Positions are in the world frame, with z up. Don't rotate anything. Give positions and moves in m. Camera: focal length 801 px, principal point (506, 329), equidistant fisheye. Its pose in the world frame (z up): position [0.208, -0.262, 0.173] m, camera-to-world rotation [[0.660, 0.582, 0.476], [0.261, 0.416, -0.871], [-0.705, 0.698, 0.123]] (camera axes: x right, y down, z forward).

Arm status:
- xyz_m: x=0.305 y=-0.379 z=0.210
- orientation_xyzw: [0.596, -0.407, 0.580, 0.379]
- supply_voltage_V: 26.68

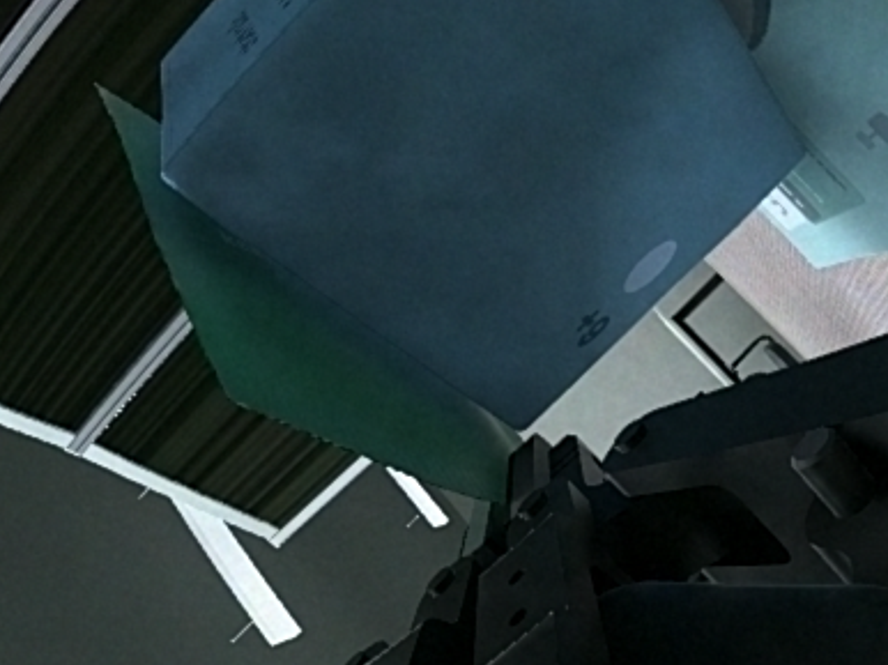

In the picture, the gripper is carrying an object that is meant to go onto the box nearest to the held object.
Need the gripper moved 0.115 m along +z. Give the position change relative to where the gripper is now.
x=0.000 y=0.000 z=0.115
